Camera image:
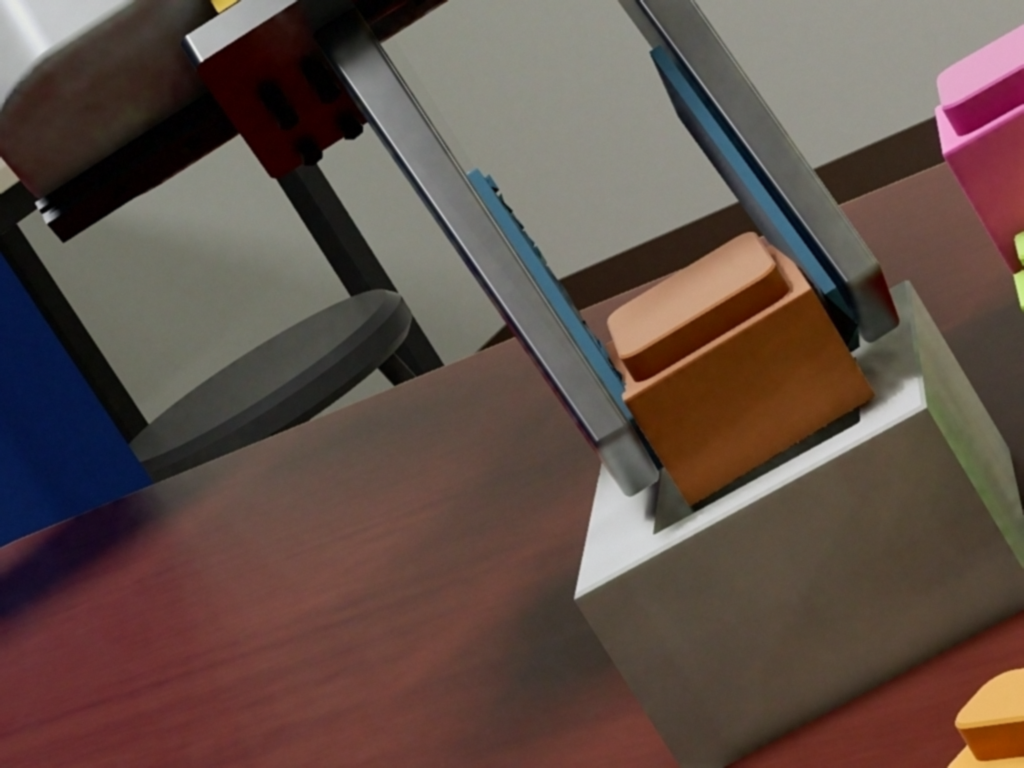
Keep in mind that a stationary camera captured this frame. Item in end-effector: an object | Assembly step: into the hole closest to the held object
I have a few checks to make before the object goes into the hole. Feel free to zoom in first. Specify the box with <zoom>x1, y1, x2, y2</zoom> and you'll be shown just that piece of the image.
<zoom>510, 260, 980, 730</zoom>
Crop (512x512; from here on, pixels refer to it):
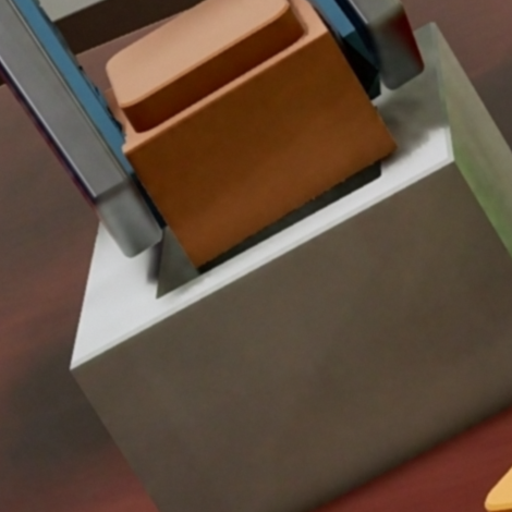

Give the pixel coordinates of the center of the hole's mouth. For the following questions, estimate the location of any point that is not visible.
[269, 199]

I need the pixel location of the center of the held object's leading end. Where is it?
[280, 176]

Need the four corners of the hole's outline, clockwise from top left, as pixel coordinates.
[166, 221], [376, 104], [381, 176], [155, 300]

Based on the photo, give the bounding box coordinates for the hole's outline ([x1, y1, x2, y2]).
[155, 104, 381, 300]

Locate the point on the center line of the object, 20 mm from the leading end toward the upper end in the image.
[207, 57]

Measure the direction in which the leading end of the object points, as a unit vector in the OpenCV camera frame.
[0.52, 0.82, 0.26]

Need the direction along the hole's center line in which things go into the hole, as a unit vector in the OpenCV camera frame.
[0.52, 0.83, 0.20]

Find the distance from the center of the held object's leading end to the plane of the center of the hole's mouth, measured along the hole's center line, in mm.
2 mm

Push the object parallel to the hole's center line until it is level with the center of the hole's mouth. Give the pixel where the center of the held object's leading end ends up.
[287, 188]

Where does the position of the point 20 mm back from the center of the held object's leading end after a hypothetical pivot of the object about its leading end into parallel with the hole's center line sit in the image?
[206, 55]

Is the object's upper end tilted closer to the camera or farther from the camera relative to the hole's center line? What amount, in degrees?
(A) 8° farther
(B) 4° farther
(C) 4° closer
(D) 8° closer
C

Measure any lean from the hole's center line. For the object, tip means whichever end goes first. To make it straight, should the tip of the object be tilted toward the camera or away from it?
The tip should be tilted 4° toward the camera.

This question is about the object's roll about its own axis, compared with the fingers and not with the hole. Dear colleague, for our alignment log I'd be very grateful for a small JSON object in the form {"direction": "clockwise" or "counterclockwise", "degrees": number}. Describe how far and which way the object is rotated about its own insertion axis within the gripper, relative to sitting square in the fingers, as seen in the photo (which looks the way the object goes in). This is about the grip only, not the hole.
{"direction": "clockwise", "degrees": 5}

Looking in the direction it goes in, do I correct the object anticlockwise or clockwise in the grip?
anticlockwise

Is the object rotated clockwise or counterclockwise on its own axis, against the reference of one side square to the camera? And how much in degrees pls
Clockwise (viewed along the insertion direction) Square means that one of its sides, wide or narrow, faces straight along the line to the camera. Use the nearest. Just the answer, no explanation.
clockwise, 1°

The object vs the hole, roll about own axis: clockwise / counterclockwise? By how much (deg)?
counterclockwise, 8°

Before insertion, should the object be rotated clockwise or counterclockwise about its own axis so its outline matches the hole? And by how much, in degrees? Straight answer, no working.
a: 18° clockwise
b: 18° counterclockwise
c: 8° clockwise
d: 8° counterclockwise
c
